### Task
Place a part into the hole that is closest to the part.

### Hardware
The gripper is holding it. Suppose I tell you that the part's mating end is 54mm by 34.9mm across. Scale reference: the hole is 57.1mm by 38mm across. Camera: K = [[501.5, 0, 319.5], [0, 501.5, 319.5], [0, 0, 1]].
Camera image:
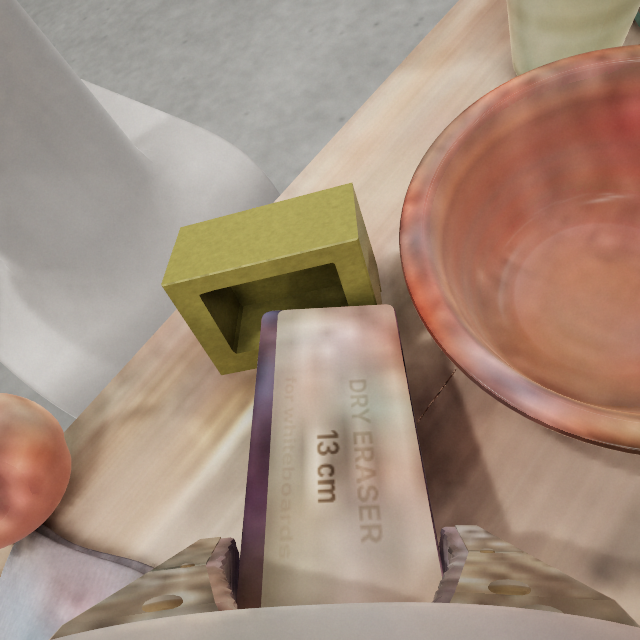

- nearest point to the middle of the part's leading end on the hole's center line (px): (279, 318)
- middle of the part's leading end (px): (329, 335)
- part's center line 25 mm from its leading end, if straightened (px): (331, 380)
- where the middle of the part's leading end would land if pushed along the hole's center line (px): (329, 328)
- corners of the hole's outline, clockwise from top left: (197, 294), (334, 262), (356, 329), (234, 354)
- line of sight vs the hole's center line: 44°
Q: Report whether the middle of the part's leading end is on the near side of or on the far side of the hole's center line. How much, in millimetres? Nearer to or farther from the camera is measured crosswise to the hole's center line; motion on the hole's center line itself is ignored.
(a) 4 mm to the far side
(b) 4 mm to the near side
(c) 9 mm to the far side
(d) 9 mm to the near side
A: c
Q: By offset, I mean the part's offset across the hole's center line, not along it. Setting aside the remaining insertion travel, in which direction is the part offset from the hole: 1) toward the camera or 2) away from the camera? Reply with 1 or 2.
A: 2
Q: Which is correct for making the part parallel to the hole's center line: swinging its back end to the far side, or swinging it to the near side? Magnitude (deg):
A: 1° to the near side
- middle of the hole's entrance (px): (280, 312)
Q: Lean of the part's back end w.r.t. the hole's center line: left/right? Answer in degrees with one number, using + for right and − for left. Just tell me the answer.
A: 0
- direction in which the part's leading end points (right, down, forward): [-0.02, -0.71, 0.71]
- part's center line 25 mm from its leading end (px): (331, 381)
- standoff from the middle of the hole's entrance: 4 mm
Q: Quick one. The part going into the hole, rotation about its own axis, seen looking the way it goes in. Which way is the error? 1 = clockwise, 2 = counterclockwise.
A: 1
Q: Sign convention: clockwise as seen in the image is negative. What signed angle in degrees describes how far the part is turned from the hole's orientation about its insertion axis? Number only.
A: -13
